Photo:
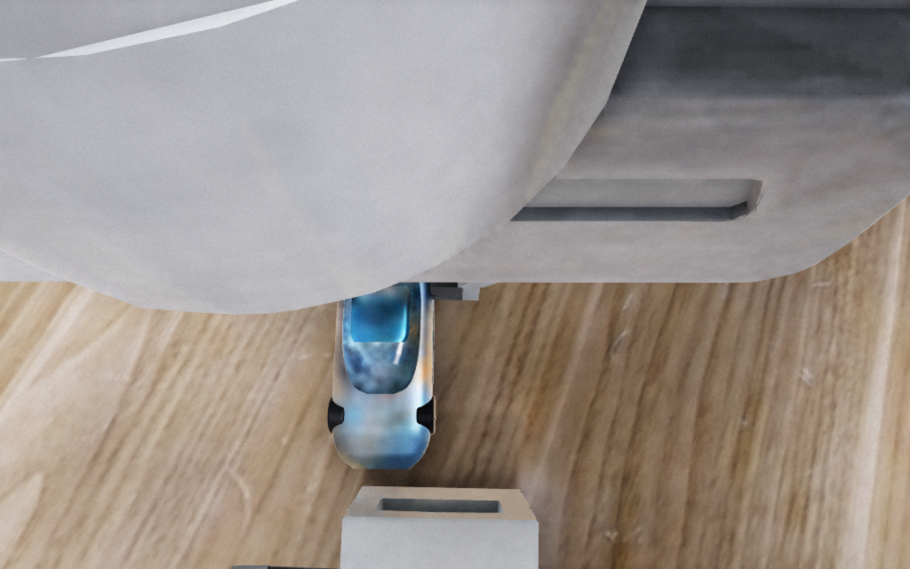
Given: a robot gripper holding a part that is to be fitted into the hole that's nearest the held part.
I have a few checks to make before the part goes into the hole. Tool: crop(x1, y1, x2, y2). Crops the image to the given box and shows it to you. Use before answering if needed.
crop(180, 129, 620, 569)
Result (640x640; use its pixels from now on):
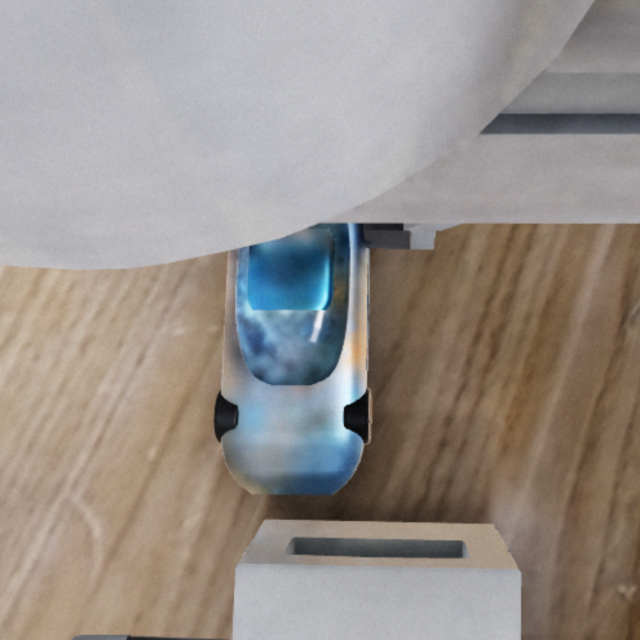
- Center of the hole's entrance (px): (377, 547)
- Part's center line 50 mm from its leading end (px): (299, 254)
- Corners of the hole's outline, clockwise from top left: (291, 536), (464, 540), (471, 559), (283, 555)
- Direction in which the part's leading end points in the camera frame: [0.00, 0.97, -0.24]
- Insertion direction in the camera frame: [-0.03, 0.99, -0.11]
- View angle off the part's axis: 87°
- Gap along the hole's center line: 6 mm
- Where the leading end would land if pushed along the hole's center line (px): (291, 524)

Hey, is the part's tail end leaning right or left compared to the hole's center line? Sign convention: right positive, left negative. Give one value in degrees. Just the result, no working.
-1

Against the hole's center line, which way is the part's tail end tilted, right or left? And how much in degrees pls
Left, 1°

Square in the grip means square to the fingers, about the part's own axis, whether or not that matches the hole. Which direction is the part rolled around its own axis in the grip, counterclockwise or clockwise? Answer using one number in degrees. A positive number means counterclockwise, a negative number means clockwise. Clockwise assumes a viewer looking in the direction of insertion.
-2

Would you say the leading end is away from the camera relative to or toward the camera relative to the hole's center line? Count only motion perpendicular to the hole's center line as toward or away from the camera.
Away

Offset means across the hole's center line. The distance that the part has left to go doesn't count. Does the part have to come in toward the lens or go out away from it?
in

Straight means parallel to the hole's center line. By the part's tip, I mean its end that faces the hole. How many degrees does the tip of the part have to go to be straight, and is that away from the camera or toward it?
7°, away from the camera

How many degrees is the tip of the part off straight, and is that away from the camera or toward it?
7°, toward the camera

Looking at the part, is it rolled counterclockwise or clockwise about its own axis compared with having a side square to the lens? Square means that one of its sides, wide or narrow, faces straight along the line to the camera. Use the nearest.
Clockwise

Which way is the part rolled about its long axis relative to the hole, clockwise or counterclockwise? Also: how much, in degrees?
Clockwise, 3°

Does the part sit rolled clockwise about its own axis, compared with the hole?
Yes

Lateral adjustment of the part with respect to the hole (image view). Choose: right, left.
Right
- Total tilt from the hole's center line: 7°
